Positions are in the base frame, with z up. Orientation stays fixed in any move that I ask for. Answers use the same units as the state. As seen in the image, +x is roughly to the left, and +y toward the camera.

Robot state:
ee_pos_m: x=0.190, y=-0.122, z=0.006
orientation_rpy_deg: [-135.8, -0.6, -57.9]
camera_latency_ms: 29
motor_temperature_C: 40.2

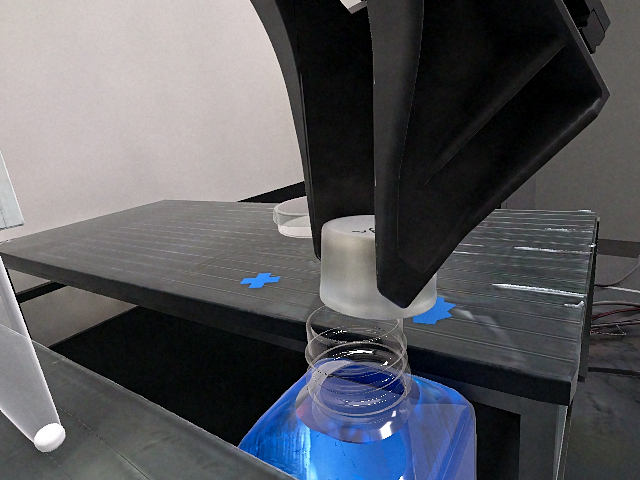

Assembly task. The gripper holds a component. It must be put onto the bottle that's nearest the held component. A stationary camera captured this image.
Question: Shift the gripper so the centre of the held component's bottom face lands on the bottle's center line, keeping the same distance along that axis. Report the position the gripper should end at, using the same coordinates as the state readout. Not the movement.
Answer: x=0.199, y=-0.117, z=0.006
